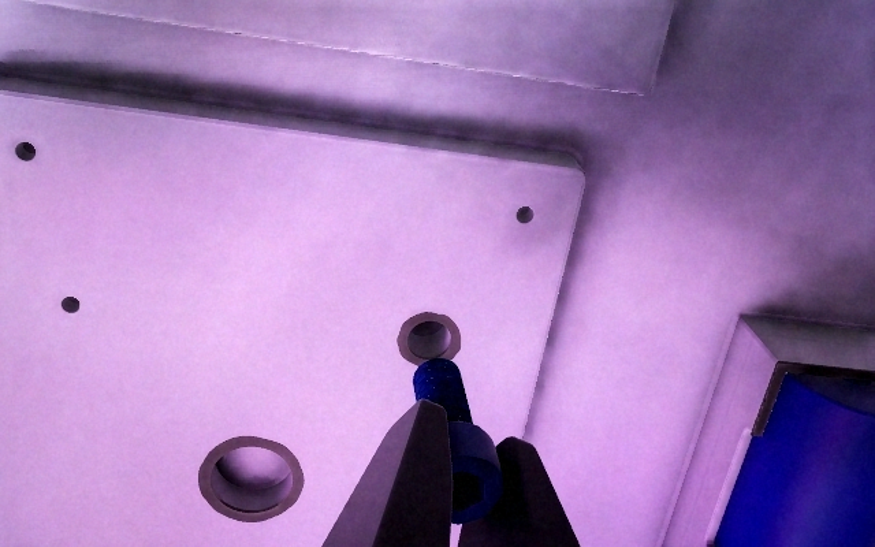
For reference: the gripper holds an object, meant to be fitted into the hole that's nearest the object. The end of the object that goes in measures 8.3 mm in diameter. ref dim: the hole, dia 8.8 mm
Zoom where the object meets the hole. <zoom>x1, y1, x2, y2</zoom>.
<zoom>300, 150, 660, 510</zoom>
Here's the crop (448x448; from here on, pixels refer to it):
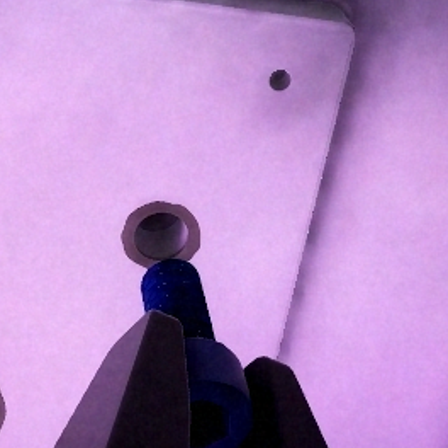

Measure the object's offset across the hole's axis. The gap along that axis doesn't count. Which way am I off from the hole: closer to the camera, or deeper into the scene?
Closer to the camera.

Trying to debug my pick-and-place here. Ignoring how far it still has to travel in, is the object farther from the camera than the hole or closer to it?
Closer

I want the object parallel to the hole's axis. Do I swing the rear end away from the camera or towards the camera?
towards

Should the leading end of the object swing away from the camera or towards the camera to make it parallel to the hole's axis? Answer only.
away

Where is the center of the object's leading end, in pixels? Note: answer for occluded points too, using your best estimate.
(170, 281)

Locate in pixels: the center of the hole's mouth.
(161, 236)

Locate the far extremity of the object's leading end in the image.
(174, 305)

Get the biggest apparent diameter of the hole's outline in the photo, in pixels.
55 px

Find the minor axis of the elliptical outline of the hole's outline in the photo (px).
47 px

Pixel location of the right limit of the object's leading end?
(199, 275)

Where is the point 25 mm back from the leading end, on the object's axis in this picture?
(192, 403)

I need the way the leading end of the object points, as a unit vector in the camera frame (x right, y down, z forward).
[-0.11, -0.47, 0.88]

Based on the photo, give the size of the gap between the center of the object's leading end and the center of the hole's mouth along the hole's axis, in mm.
28.9 mm

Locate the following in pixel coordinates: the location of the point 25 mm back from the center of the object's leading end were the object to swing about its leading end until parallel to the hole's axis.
(192, 393)

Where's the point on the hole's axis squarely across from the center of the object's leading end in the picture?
(180, 337)

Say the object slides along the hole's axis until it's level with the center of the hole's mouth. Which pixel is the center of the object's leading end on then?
(151, 186)

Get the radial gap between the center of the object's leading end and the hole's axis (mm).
9.3 mm
